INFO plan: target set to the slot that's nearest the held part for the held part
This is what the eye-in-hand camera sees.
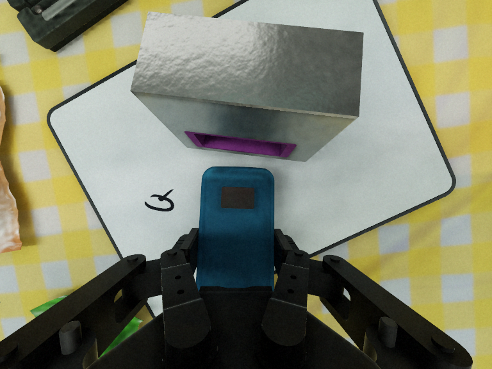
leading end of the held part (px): [238, 169]
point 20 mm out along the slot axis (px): [236, 175]
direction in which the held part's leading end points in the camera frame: [0.02, -0.99, 0.14]
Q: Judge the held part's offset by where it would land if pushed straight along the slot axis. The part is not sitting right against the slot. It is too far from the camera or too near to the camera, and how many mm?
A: Too far from the camera, by 32.9 mm.
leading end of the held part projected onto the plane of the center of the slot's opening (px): [240, 158]
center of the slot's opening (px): [240, 145]
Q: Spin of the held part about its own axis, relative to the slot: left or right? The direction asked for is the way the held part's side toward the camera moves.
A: right
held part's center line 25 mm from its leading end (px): [237, 200]
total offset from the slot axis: 32.9 mm
